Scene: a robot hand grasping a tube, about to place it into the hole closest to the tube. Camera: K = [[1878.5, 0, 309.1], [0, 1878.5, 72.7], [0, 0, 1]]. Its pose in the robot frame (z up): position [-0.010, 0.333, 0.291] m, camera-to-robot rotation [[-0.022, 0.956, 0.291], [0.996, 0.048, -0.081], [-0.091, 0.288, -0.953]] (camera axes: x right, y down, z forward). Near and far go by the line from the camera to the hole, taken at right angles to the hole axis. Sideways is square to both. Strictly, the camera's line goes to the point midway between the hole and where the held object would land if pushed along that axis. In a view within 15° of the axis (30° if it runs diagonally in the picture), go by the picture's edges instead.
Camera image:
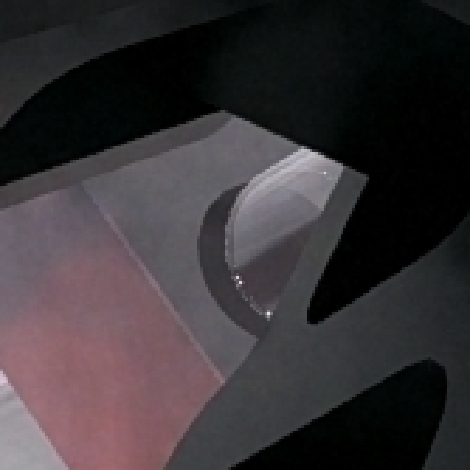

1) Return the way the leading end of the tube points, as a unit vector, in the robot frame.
[0.53, -0.45, -0.72]
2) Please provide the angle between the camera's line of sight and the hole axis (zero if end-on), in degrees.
36°
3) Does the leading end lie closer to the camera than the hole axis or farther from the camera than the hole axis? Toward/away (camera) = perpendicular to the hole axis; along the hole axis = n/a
Closer
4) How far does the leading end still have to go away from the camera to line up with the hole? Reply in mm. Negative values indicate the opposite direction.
1.6
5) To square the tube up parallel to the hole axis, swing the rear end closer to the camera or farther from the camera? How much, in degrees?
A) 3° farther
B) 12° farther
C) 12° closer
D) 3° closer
B
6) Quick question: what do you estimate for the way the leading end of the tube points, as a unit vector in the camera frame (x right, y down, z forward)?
[-0.39, 0.28, 0.88]
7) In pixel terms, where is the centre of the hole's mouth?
(275, 261)
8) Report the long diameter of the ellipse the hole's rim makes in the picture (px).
174 px
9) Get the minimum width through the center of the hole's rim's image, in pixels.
140 px
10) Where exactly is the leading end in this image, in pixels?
(304, 247)
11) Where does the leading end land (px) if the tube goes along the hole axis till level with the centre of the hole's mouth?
(270, 273)
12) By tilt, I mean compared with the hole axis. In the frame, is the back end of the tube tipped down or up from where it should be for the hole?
down
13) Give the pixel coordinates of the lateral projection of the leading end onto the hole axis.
(309, 236)
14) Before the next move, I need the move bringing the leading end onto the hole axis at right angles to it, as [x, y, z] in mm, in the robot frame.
[-0.9, 0.4, -1.4]
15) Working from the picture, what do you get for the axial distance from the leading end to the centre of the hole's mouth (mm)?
8.2 mm
